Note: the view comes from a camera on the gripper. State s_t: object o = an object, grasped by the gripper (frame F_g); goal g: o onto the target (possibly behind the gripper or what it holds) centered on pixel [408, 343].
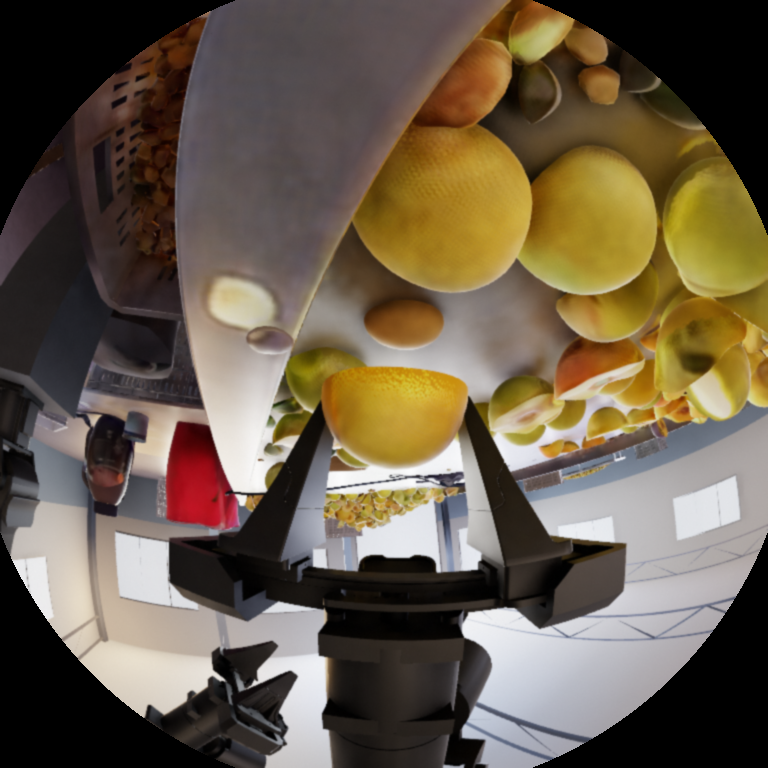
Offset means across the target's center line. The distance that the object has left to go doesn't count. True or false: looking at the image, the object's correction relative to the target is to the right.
True

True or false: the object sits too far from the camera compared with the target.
True

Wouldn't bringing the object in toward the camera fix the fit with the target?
Yes

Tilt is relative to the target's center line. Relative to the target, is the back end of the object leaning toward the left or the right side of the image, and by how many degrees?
Toward the left side, 7.0 degrees
